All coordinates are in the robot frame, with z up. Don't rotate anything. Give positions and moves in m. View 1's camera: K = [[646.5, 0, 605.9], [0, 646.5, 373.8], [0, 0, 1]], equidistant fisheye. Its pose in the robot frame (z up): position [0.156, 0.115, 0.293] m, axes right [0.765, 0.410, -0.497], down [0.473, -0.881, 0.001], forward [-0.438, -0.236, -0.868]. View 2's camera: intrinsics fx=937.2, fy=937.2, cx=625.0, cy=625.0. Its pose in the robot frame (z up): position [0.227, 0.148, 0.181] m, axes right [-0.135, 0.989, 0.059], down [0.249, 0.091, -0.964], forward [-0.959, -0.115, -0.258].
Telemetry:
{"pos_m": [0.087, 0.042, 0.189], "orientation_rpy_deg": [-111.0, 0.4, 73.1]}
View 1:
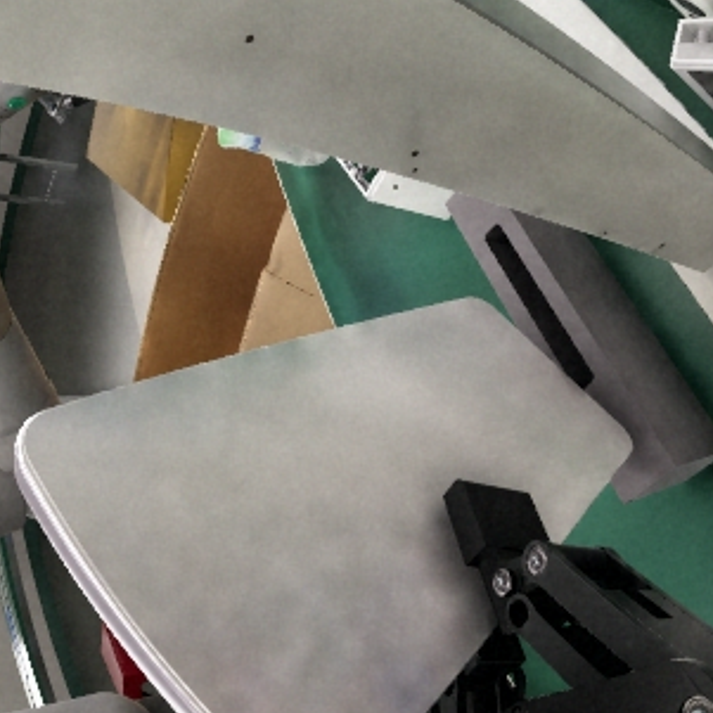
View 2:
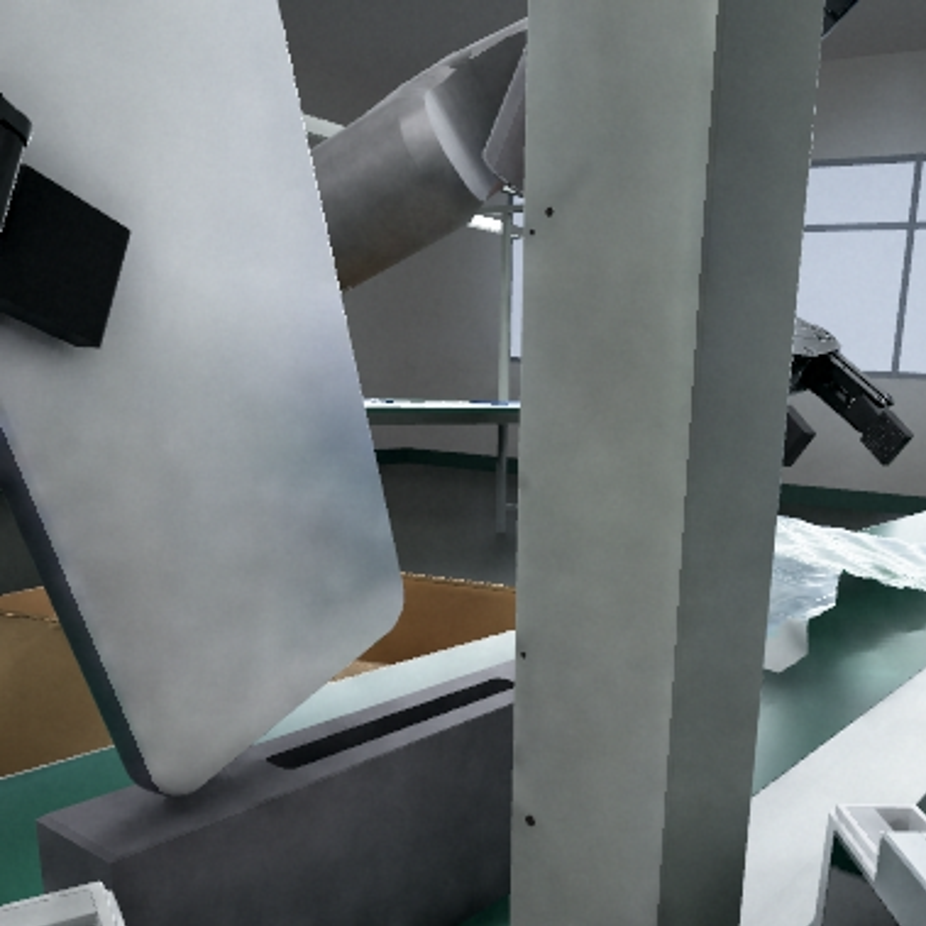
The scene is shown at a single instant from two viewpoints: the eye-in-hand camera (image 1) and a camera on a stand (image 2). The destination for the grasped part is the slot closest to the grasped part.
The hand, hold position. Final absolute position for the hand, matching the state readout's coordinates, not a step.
[0.087, 0.042, 0.189]
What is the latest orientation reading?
[-111.0, 0.4, 73.1]
